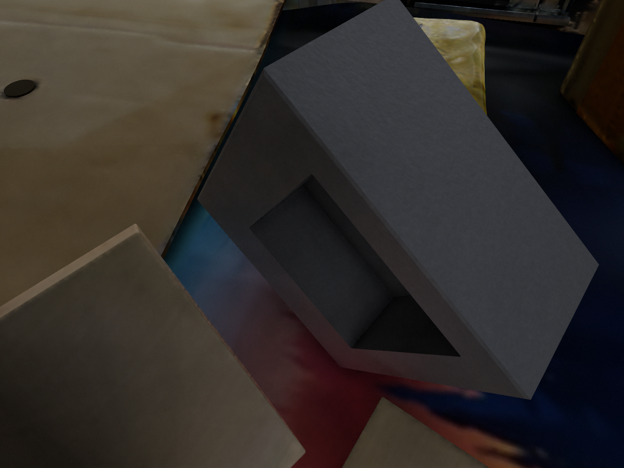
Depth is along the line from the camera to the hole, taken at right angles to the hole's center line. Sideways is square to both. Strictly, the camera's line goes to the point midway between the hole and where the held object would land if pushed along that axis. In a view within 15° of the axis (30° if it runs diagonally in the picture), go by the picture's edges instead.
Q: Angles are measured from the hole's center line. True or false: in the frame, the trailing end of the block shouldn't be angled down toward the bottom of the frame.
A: False

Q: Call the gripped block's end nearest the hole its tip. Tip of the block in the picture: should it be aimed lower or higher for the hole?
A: higher

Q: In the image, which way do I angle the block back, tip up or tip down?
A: Tip up

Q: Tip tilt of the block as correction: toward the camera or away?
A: As correction, the tip should be tilted 7° away from the camera.

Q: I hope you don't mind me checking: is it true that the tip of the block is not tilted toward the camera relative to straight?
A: No

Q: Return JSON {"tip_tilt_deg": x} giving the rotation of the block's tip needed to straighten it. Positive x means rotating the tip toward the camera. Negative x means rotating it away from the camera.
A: {"tip_tilt_deg": -7}

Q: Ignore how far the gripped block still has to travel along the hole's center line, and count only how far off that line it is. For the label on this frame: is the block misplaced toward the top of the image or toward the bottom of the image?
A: Top

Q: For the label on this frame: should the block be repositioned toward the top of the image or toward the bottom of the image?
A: Bottom

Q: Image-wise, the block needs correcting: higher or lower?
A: Lower
